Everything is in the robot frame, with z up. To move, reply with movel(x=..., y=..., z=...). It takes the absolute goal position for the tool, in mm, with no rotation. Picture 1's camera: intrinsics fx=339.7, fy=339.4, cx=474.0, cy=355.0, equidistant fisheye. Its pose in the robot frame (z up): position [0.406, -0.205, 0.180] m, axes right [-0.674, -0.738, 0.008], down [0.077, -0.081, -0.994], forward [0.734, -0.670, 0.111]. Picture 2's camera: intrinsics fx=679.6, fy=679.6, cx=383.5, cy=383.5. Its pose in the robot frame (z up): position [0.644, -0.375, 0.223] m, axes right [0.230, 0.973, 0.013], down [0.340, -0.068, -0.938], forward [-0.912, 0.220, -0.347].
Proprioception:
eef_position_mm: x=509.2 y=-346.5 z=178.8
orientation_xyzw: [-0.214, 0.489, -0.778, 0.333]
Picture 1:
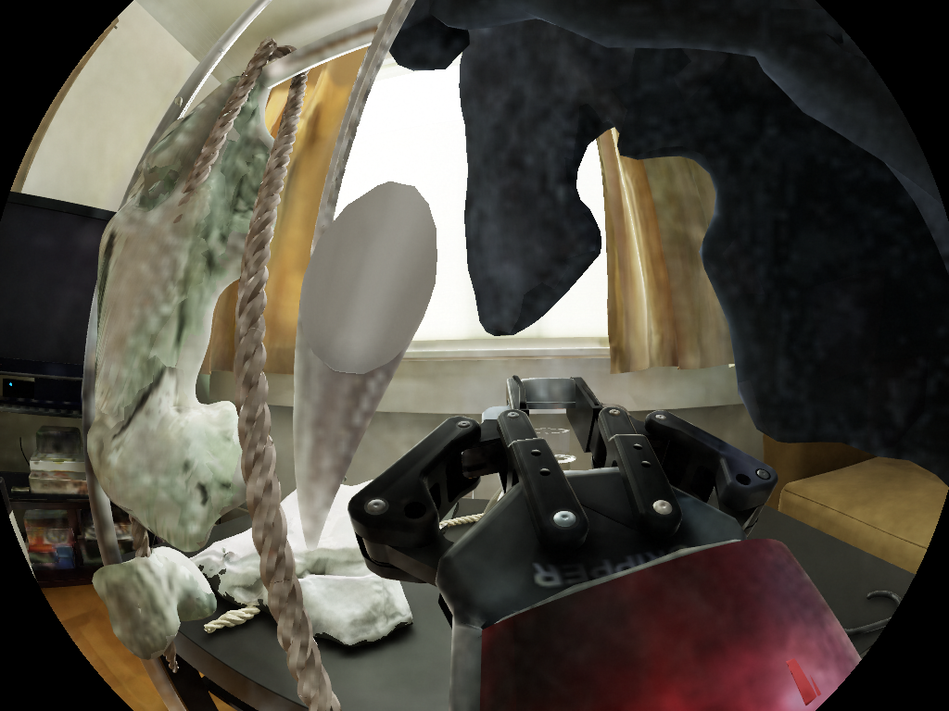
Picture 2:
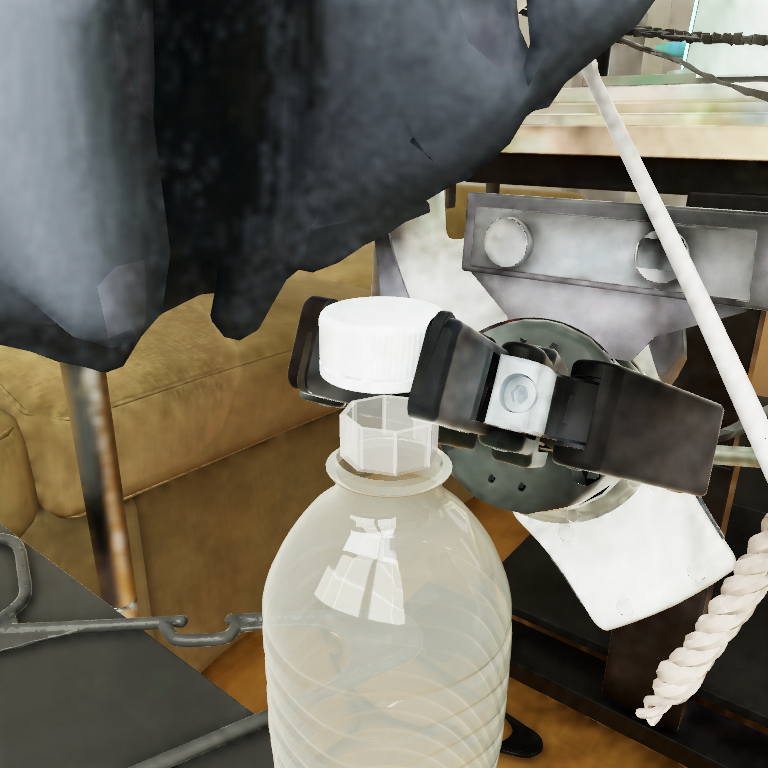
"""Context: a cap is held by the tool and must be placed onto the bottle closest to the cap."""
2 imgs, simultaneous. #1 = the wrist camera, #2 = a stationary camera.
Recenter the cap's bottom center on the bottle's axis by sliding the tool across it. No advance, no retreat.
movel(x=508.4, y=-344.7, z=178.8)
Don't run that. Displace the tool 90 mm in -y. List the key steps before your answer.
Now at x=509.2 y=-346.5 z=178.8
Move by x=0.0 y=-90.0 z=0.0
x: 509.2 + 0.0 = 509.2
y: -346.5 - 90.0 = -436.5
z: 178.8 + 0.0 = 178.8
=> movel(x=509.2, y=-436.5, z=178.8)
